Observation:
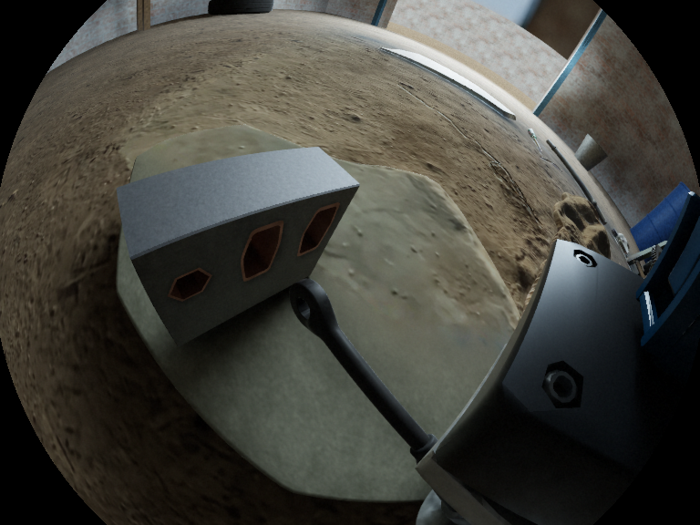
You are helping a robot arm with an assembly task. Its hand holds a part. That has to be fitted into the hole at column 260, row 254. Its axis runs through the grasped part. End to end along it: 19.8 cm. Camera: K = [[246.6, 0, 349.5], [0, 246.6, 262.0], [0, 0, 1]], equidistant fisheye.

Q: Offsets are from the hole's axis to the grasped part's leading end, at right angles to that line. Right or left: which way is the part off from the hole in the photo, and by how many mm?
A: Right, 4 mm
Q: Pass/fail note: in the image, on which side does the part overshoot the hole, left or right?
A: Right
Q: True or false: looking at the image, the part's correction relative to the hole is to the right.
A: False
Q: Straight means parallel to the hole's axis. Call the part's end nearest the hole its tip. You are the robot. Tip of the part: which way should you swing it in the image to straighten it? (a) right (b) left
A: b
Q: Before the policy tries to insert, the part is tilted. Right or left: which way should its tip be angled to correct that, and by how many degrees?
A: Left, 3.4 degrees
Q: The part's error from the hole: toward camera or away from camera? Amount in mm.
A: Away from camera, 13 mm.
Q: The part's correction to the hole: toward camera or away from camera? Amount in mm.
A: Toward camera, 13 mm.
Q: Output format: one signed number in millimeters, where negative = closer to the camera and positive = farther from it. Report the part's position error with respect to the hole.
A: 13
